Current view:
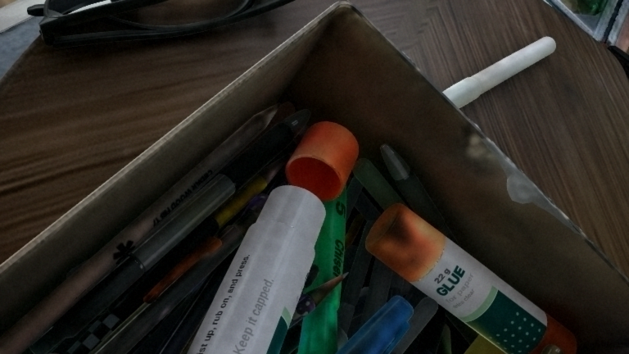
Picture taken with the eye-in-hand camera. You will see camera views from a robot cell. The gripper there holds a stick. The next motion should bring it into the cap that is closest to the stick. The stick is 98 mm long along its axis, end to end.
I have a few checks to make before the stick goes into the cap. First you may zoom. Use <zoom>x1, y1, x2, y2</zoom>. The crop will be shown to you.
<zoom>90, 14, 430, 354</zoom>
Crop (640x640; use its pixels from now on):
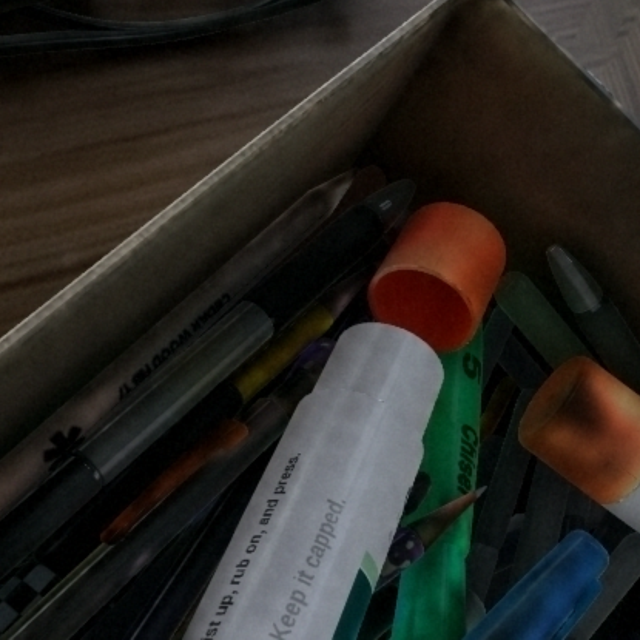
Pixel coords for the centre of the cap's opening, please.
[421, 311]
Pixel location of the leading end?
[389, 363]
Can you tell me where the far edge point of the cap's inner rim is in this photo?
[404, 341]
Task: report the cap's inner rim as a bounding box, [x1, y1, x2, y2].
[371, 269, 471, 349]
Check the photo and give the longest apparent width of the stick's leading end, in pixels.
113 px
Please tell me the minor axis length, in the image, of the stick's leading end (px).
70 px
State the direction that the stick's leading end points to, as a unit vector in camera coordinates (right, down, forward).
[0.29, -0.68, 0.67]
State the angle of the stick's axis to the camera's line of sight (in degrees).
51°
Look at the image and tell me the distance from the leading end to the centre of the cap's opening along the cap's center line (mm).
22 mm
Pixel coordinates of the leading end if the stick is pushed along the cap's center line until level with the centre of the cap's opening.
[425, 294]
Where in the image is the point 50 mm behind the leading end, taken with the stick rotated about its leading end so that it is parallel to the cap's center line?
[285, 560]
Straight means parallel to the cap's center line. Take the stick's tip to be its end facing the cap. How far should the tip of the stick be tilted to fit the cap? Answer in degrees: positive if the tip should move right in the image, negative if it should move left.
+4°
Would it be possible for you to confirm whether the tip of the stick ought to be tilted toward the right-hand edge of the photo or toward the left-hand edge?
It ought to be tilted toward the right-hand edge.
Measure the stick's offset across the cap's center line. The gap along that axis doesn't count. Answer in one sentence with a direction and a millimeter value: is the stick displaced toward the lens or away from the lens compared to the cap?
It is displaced 5 mm toward the lens.
